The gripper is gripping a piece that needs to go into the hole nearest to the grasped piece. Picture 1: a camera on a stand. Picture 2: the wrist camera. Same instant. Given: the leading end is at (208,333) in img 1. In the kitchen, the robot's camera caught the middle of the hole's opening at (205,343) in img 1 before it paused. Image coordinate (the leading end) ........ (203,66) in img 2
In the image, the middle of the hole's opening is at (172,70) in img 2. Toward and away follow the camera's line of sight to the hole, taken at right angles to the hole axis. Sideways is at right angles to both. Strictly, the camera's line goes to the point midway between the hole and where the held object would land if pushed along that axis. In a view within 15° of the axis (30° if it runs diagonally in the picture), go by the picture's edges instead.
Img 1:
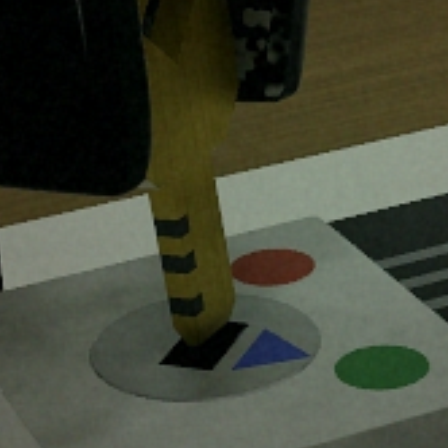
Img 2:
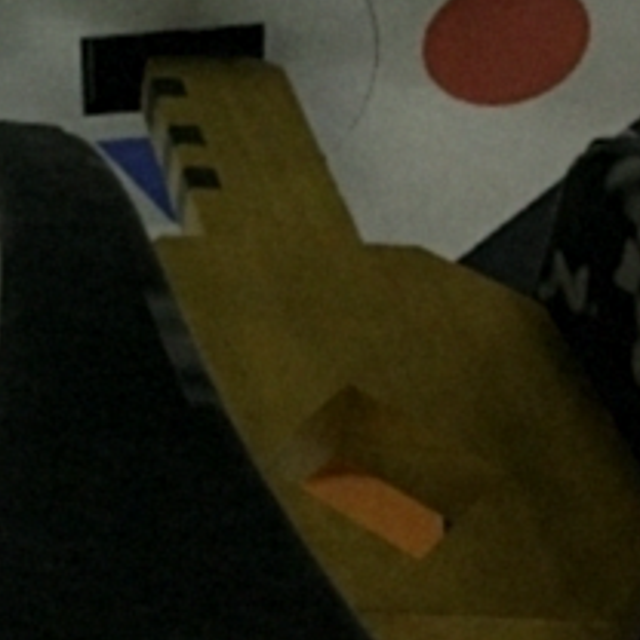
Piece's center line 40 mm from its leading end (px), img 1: (156,44)
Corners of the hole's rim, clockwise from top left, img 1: (201,320), (244,325), (208,368), (165,362)
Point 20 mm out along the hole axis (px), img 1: (192,203)
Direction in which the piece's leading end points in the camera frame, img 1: [0.15, 0.91, 0.38]
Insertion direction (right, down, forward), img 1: [0.06, 0.91, 0.41]
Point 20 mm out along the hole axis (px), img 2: (232,256)
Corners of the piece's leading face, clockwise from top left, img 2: (144,46), (268,51), (263,86), (140,81)
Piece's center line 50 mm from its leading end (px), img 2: (408,590)
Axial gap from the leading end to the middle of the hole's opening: 0 mm
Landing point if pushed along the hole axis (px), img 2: (202,63)
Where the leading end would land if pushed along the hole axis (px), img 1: (208,335)
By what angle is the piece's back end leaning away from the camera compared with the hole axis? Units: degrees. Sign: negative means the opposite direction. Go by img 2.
-5
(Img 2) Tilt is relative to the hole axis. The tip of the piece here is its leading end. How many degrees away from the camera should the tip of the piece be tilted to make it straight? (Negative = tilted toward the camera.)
-5°
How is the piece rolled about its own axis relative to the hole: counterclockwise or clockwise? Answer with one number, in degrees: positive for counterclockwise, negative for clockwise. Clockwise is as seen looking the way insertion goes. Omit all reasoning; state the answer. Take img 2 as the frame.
-8
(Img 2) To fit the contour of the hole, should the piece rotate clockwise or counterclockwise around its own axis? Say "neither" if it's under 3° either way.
Counterclockwise
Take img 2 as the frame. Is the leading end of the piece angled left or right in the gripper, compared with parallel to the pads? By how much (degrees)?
Right, 4°
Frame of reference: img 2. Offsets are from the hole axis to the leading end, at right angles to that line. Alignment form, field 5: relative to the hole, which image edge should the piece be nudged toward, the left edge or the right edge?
Left edge
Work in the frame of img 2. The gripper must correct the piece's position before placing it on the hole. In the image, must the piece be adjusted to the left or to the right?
To the left
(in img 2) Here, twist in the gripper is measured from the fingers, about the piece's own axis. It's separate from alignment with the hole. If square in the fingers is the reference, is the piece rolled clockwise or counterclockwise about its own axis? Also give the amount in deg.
Counterclockwise, 3°
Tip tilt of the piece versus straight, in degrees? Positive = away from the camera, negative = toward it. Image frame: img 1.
-2°
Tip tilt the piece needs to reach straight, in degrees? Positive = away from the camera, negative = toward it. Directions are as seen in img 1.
+2°
